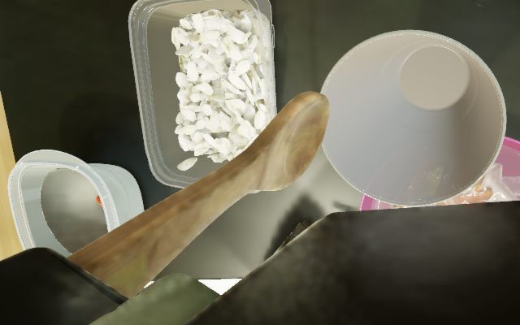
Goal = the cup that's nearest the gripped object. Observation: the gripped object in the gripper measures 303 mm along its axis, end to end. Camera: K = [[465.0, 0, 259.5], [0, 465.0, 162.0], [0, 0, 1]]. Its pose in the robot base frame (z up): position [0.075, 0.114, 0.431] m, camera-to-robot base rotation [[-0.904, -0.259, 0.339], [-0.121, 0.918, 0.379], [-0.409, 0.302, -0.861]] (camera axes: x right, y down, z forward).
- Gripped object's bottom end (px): (321, 126)
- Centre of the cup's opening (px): (403, 122)
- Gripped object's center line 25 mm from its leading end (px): (310, 135)
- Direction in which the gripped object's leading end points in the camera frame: [0.35, -0.26, 0.90]
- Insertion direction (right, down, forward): [0.41, -0.30, 0.86]
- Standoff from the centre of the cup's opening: 7.9 mm
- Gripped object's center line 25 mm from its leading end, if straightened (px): (307, 137)
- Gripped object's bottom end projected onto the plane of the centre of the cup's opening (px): (325, 123)

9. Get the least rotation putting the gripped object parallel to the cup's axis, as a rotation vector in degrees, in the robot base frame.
[-3, 3, 0]

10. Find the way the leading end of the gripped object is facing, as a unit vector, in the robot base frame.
[0.05, 0.06, -1.00]

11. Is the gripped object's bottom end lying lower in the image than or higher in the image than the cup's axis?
Lower

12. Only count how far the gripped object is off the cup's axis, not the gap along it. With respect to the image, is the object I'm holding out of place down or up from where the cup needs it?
down

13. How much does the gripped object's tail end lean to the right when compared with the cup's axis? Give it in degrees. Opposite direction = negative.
3

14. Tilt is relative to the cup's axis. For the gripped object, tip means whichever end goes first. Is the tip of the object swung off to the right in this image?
No.

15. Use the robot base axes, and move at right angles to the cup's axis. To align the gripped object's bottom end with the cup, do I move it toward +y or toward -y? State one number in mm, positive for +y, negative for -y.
-10.6

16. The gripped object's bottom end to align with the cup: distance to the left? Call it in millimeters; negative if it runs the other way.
-43.6

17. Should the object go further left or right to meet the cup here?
right

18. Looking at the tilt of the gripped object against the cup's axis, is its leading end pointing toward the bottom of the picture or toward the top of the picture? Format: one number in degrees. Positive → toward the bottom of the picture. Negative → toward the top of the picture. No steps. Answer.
3

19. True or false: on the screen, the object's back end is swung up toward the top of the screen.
True
